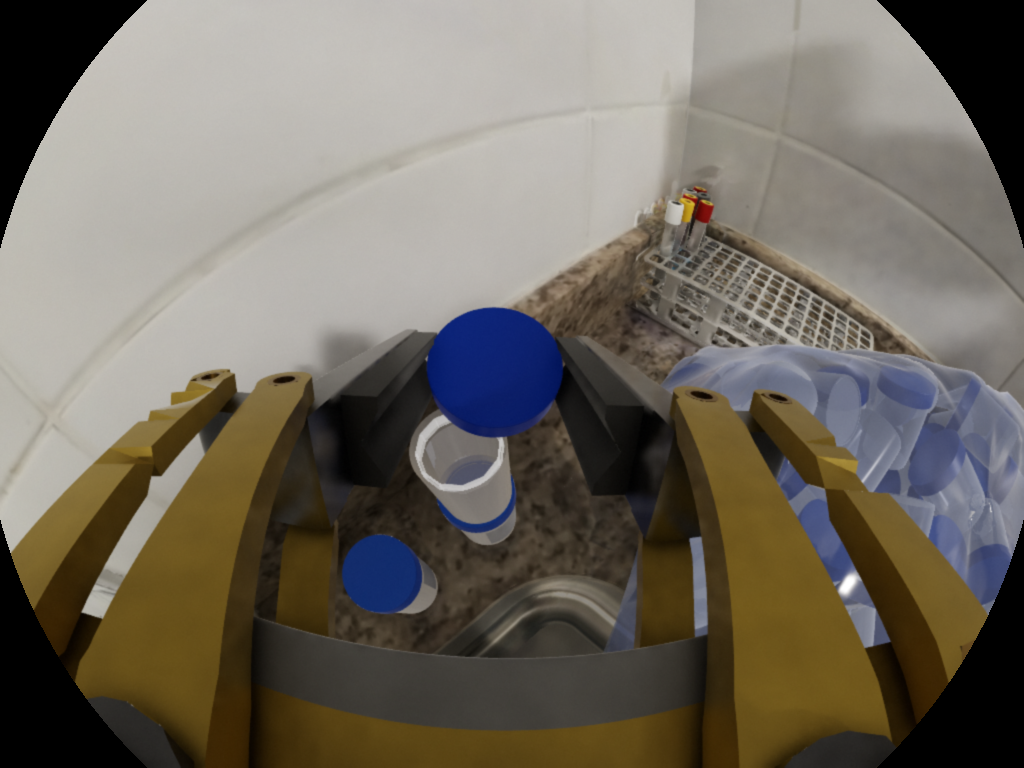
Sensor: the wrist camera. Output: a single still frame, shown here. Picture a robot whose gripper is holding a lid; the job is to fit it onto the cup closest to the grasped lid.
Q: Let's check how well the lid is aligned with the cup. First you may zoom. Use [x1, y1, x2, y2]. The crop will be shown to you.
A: [350, 240, 690, 580]
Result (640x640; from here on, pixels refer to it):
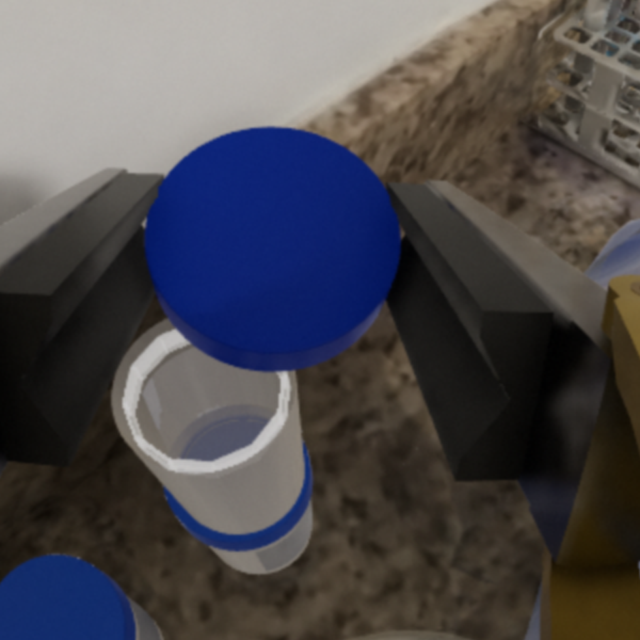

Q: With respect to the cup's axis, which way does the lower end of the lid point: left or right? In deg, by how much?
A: 4 degrees left

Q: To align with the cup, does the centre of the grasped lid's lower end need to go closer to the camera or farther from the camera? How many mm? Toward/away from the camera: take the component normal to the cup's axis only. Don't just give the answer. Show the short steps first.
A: Lower end at x=271, y=255, cup at x=203, y=389
Gap along the axis ≈ 39.5 mm
Pushed straight on, it lands at x=291, y=362
Its miss has a component of 1.0 px farther from the camera
Scale that way ≈ 3.68 px/mm
Offset = 1.0 / 3.68 = 0.3 mm
Answer: 0.3 mm closer

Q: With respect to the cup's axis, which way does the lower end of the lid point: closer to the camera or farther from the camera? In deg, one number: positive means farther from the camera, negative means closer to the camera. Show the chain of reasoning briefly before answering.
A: Lower end at x=271, y=255
10 mm back along its center line: x=273, y=229
If it were straight, that would be at x=265, y=219
The difference has a component of 10.8 px closer to the camera
At about 4.21 px/mm, that's 10.8 / 4.21 = 2.6 mm
Its top leans asin(2.6 / 10) = 15° that way, so its lower end points farther from the camera
Answer: 15

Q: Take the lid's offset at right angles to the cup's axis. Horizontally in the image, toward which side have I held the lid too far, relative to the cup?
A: The right.

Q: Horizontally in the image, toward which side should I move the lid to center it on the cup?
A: The left.

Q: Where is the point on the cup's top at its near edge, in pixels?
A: x=223, y=463

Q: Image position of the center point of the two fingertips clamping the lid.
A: x=273, y=226

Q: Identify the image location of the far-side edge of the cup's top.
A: x=187, y=322

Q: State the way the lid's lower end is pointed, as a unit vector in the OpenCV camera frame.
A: [-0.07, 0.43, 0.90]

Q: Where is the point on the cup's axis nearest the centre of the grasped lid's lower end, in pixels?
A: x=162, y=287
